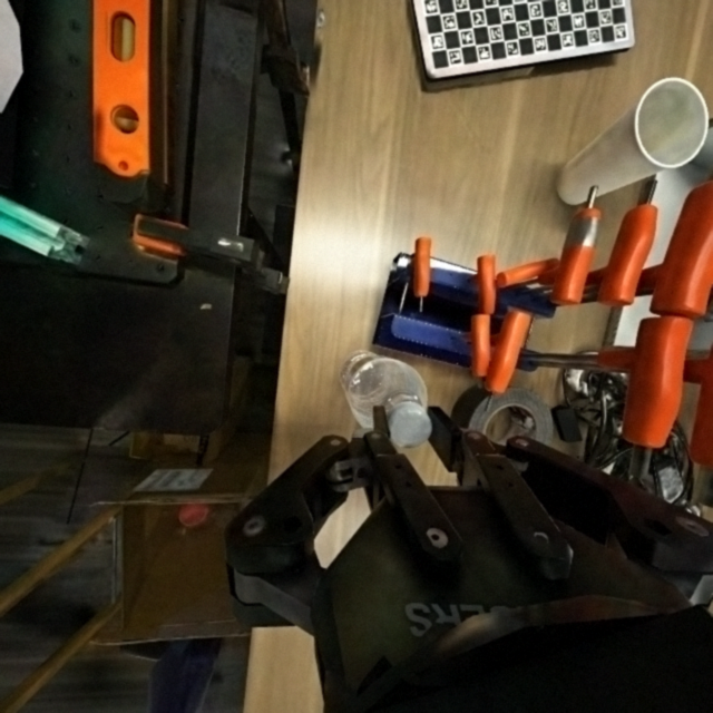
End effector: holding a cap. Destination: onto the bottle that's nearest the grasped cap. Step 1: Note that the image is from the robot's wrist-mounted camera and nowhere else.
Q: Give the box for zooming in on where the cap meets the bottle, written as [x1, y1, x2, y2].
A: [320, 360, 440, 480]
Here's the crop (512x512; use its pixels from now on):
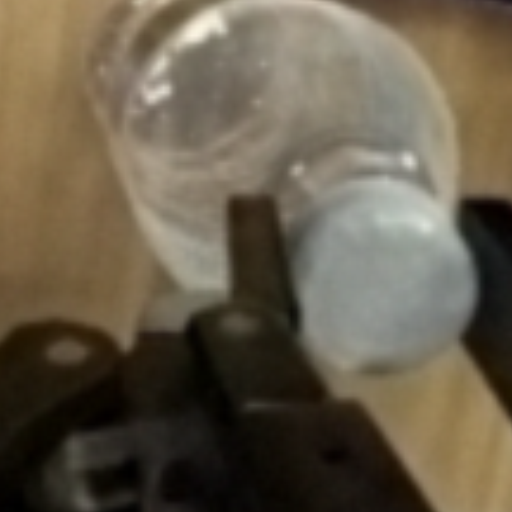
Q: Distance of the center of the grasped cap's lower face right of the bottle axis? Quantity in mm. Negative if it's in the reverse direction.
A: -2
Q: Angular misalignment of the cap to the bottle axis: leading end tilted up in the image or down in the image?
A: Up
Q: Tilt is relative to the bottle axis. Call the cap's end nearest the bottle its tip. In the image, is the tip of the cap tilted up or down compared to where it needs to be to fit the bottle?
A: up
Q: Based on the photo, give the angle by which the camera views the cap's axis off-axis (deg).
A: 35°
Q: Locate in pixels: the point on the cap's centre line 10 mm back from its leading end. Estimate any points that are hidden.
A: (383, 299)
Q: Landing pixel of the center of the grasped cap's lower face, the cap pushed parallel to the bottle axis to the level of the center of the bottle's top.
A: (355, 244)
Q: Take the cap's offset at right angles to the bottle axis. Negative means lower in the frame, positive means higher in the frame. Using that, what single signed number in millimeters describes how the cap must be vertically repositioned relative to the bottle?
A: +3 mm
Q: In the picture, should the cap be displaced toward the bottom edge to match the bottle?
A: No
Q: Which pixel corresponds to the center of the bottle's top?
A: (370, 226)
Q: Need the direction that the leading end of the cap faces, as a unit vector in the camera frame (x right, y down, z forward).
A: [-0.01, -0.33, 0.94]
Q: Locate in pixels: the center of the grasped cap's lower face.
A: (368, 257)
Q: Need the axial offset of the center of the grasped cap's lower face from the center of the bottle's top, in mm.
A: 6 mm
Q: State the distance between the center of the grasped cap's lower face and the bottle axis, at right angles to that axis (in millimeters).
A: 3 mm
